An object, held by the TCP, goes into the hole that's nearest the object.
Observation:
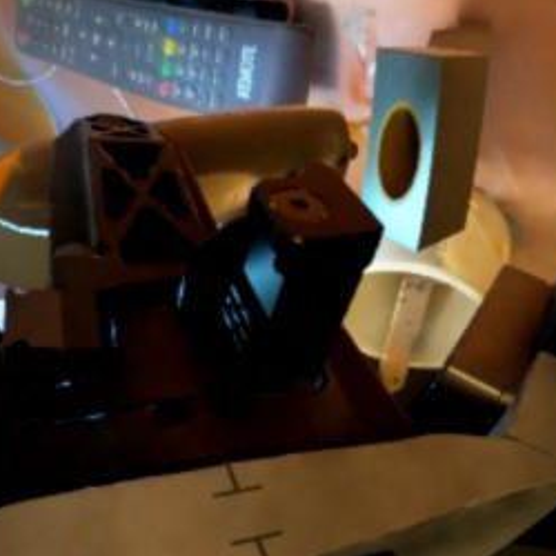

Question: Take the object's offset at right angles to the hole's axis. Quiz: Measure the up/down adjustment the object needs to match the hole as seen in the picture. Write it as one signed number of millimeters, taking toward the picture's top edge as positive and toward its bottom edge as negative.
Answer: -6 mm
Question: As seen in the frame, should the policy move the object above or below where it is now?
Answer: Below
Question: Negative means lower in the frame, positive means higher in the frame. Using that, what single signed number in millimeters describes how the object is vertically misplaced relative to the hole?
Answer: +6 mm
